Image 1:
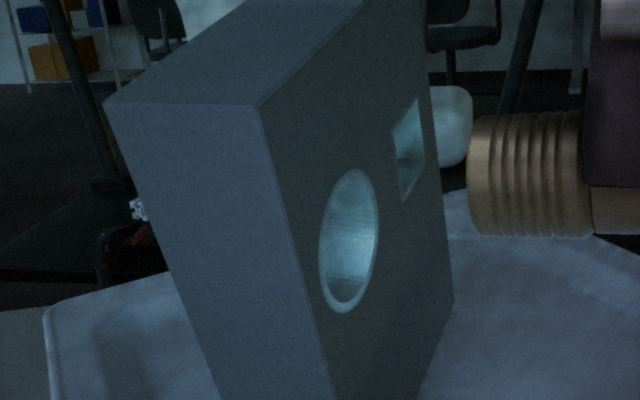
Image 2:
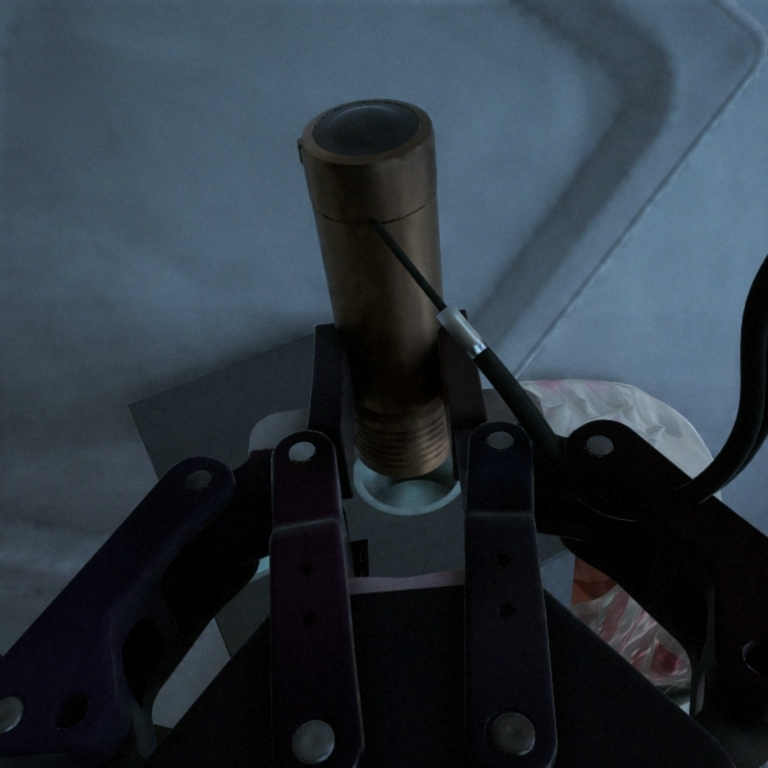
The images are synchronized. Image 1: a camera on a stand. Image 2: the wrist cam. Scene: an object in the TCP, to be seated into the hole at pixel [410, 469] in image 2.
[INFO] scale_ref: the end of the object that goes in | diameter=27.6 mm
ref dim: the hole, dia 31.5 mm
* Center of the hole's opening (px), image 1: (351,241)
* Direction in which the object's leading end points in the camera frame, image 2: [0.10, 0.69, 0.72]
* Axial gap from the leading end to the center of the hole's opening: 33 mm
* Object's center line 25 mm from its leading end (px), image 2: (396,374)
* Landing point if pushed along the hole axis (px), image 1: (352,168)
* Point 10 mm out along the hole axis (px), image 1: (387,245)
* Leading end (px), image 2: (404,438)
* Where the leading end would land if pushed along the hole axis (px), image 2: (414,515)
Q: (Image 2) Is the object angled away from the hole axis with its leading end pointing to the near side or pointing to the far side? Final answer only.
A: Far side
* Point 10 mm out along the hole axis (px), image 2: (407,447)
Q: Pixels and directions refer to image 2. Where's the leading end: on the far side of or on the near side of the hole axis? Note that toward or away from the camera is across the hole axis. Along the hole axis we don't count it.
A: Near side
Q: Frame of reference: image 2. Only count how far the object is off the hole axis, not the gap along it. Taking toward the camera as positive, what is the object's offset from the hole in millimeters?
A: 19 mm
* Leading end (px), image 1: (481,176)
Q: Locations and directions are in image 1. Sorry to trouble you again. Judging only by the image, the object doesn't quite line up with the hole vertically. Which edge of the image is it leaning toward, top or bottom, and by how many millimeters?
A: Top, 18 mm
